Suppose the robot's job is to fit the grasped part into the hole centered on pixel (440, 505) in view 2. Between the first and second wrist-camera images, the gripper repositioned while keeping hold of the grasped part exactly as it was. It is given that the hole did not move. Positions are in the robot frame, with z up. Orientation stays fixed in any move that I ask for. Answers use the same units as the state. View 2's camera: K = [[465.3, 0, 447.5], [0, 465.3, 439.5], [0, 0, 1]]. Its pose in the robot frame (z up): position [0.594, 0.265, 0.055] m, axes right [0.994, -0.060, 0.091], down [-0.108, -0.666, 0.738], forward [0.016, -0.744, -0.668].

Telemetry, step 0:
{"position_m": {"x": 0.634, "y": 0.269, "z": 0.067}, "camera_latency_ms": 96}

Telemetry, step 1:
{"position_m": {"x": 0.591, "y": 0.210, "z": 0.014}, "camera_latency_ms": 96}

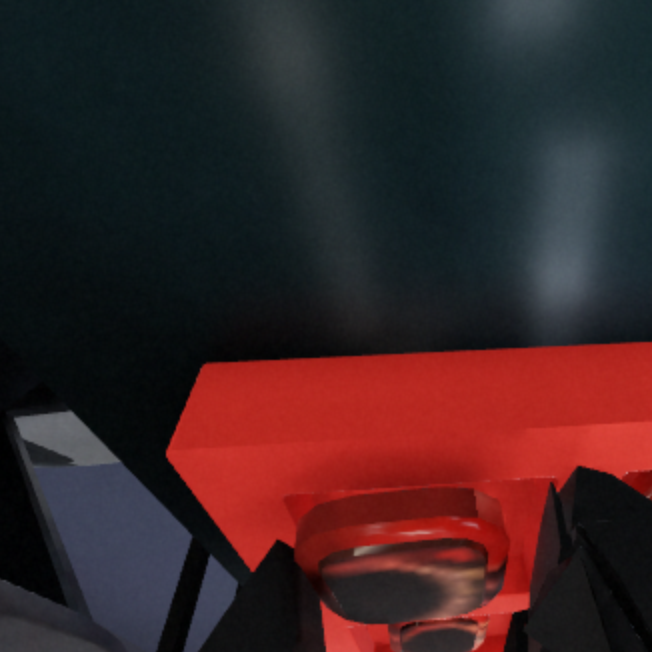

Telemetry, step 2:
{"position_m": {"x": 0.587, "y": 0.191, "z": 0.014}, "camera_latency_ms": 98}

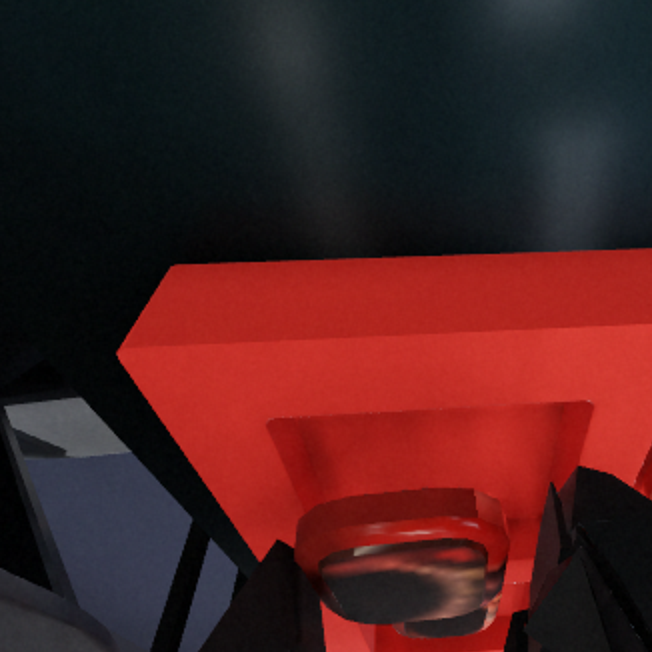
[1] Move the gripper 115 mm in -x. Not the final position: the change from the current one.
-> {"x": -0.115, "y": 0.000, "z": 0.000}
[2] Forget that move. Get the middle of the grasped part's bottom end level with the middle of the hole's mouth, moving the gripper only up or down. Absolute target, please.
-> {"x": 0.587, "y": 0.191, "z": 0.005}
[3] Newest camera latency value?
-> 98 ms
